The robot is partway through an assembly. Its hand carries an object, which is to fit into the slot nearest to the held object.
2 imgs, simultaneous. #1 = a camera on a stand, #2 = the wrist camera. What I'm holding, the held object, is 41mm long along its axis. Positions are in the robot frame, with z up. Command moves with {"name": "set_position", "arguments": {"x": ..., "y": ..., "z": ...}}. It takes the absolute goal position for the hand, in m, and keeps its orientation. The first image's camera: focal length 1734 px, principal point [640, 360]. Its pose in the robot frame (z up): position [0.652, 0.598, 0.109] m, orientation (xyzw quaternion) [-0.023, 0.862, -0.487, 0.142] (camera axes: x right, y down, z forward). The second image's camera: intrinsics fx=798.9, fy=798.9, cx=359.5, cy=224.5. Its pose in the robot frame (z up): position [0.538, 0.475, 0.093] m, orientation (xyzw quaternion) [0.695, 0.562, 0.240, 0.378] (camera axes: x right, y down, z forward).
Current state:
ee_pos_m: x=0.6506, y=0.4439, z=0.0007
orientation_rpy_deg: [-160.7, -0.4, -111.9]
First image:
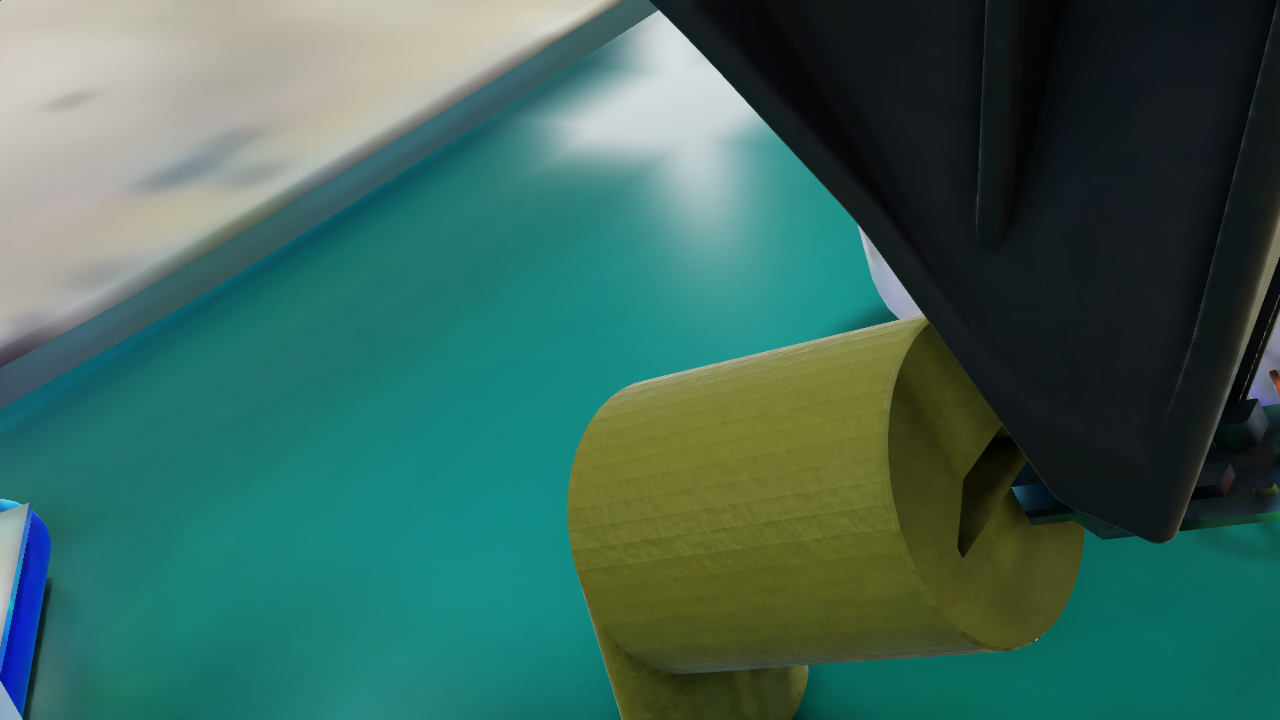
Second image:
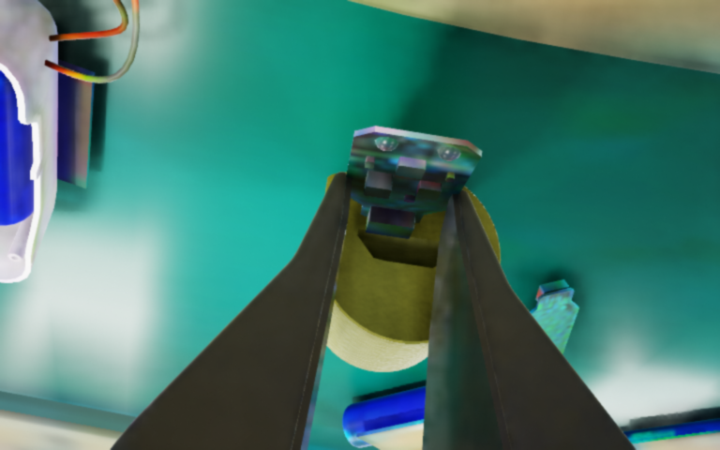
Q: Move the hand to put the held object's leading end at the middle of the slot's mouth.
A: {"name": "set_position", "arguments": {"x": 0.6544, "y": 0.4479, "z": 0.0045}}
